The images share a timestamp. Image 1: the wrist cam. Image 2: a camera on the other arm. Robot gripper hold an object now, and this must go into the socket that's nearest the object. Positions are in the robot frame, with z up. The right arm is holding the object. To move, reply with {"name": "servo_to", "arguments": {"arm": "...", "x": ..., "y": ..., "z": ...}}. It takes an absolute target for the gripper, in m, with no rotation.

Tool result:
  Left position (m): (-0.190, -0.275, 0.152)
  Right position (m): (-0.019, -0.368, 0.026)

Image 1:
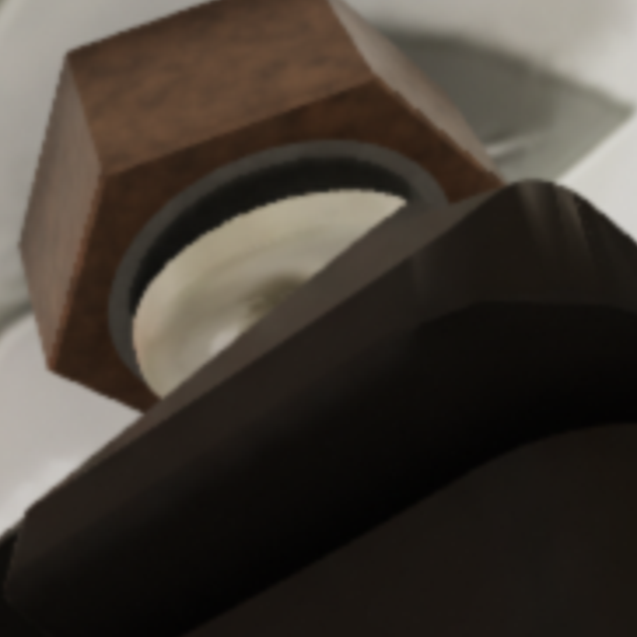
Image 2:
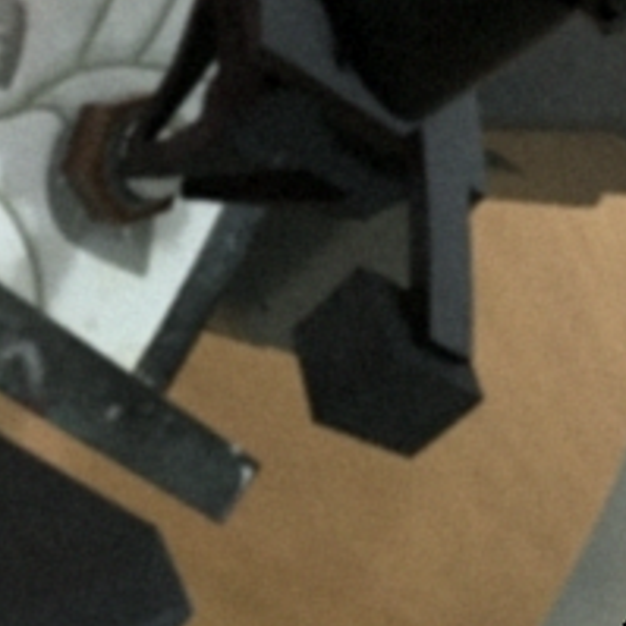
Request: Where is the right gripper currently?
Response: (-0.019, -0.368, 0.026)
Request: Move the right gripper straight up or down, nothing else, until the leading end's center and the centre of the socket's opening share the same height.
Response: {"name": "servo_to", "arguments": {"arm": "right", "x": -0.019, "y": -0.368, "z": 0.022}}
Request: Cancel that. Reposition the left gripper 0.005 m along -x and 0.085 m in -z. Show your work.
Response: Now at (-0.190, -0.275, 0.152)
Move by (-0.005, 0.000, -0.085)
x: -0.190 - 0.005 = -0.195
y: -0.275 + 0.000 = -0.275
z: 0.152 - 0.085 = 0.067
Answer: {"name": "servo_to", "arguments": {"arm": "left", "x": -0.195, "y": -0.275, "z": 0.067}}
